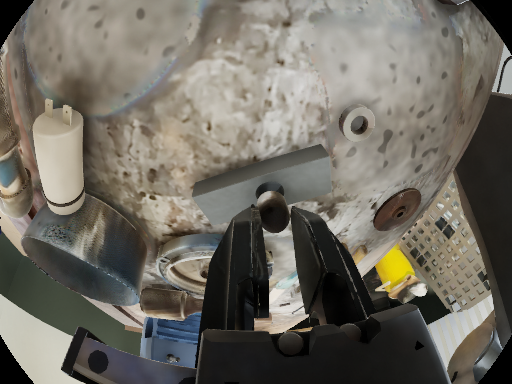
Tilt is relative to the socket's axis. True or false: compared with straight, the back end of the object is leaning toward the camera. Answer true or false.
true
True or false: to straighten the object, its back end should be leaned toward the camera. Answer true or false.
false
